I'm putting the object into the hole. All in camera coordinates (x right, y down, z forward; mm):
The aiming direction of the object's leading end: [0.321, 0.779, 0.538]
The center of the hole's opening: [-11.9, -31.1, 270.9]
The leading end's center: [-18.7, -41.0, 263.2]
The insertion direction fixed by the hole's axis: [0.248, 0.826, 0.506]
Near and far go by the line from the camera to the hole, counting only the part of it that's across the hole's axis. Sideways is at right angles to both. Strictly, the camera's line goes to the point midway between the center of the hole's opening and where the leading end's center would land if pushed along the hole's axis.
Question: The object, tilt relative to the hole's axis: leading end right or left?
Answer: Right
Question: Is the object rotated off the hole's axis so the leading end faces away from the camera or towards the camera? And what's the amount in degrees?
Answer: Away, 2.2°
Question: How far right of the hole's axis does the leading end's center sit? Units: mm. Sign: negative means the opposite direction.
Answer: -3.7
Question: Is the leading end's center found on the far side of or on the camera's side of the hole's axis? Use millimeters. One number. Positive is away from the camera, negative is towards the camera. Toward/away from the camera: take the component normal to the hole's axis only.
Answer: -0.8
